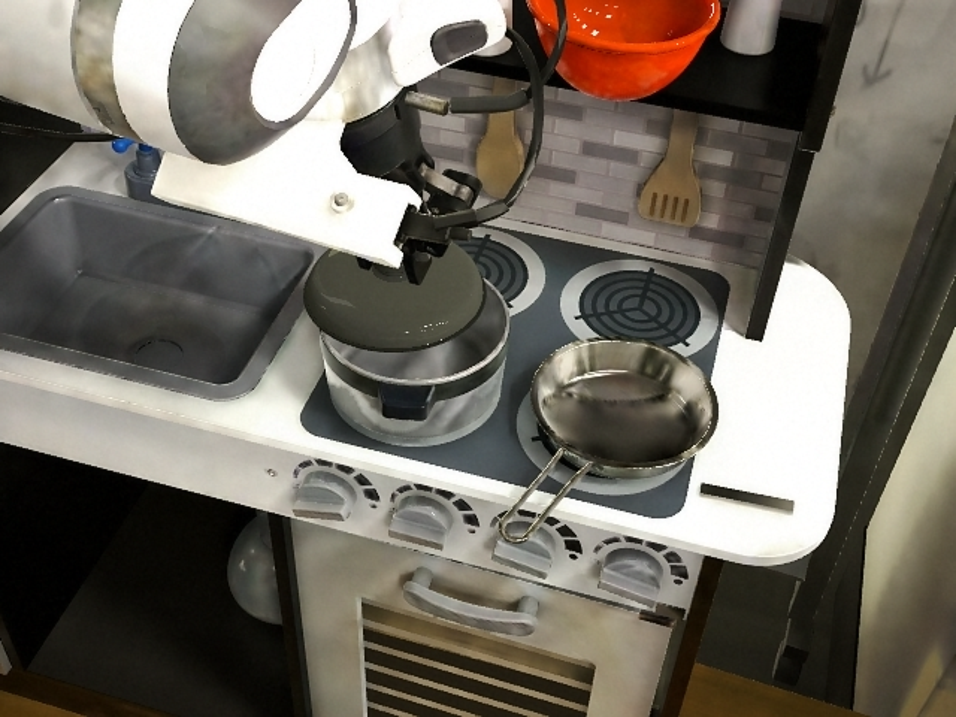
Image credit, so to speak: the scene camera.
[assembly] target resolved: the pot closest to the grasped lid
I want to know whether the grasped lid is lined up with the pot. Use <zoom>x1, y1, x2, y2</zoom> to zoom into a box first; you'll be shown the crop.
<zoom>220, 60, 580, 420</zoom>
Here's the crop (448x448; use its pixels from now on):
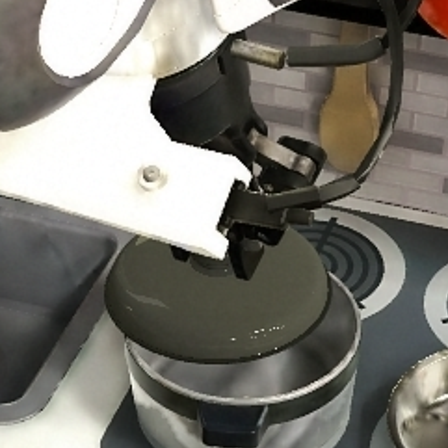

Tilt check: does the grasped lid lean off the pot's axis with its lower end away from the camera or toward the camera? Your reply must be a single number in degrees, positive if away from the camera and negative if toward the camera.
-1

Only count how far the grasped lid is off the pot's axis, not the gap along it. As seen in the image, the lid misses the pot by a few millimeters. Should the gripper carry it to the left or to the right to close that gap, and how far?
To the right, 13 mm

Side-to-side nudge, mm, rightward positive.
13 mm

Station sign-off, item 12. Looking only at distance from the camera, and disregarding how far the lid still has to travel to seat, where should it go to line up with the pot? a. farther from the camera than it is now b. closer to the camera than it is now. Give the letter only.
b

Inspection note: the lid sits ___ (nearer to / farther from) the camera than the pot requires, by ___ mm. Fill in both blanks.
Farther from, 21 mm
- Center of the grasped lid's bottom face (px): (218, 290)
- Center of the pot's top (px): (243, 319)
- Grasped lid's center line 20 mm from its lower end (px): (218, 261)
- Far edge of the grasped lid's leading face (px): (219, 223)
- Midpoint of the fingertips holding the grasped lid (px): (219, 256)
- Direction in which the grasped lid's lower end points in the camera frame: [-0.03, 0.74, 0.67]
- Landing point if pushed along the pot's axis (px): (218, 293)
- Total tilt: 1 degree
